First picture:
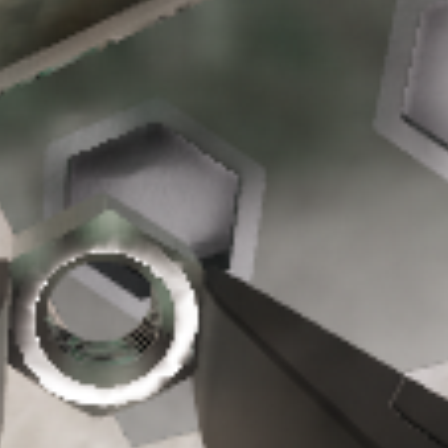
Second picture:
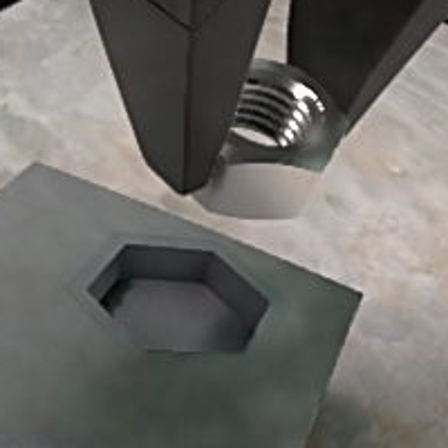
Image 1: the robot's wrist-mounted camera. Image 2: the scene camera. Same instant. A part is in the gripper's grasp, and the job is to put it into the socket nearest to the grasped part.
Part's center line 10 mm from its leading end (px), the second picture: (262, 118)
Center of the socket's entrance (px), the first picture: (148, 214)
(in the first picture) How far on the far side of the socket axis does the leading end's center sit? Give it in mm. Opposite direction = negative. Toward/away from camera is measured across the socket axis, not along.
1.3
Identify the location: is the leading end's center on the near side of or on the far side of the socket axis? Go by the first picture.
Far side
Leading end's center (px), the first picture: (97, 286)
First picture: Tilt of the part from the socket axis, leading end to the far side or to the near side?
Far side
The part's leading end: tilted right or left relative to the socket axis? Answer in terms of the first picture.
Left
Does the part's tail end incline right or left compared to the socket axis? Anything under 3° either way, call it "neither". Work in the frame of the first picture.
Right
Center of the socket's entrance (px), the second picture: (180, 295)
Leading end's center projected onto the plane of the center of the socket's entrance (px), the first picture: (113, 215)
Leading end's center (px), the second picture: (242, 165)
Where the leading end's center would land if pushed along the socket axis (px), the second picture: (202, 284)
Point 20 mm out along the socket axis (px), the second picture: (212, 192)
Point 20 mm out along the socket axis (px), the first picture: (140, 274)
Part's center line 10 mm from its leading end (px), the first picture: (103, 313)
